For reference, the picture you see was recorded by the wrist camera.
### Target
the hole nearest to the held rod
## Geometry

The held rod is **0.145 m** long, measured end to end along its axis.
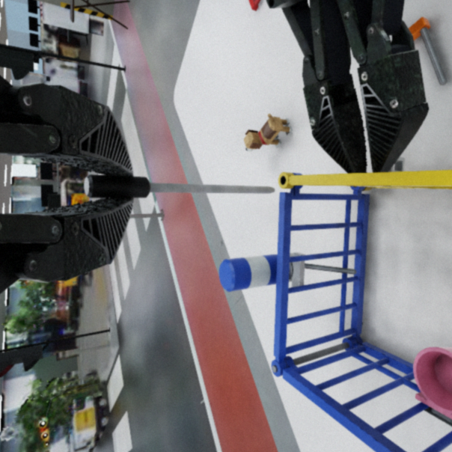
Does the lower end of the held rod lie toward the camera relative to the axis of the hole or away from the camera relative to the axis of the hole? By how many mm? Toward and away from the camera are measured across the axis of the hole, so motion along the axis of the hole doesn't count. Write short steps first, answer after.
Leading end at (273, 190), hole at (283, 180)
Gap along the axis ≈ 8.5 mm
Pushed straight in, it lands at (281, 190)
Its miss has a component of 1.0 px away from the camera
Scale that way ≈ 0.72 px/mm
Offset = 1.0 / 0.72 = 1.4 mm
Answer: Away, 1.4 mm
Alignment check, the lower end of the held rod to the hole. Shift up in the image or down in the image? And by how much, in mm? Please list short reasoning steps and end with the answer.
Leading end at (273, 190), hole at (283, 180)
Gap along the axis ≈ 8.5 mm
Pushed straight in, it lands at (281, 190)
Its miss has a component of 10.0 px down in the image
Scale that way ≈ 1.19 px/mm
Offset = 10.0 / 1.19 = 8.4 mm
Answer: Up, 8.4 mm
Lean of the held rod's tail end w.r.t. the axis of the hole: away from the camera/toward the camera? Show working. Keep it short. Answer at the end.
Leading end at (273, 190)
50 mm back along its center line: (225, 189)
If it were straight, that would be at (219, 188)
The difference has a component of 4.6 px toward the camera
At about 0.62 px/mm, that's 4.6 / 0.62 = 7.4 mm
Its tail end leans asin(7.4 / 50) = 9° that way, so its leading end points away from the camera
Answer: Toward
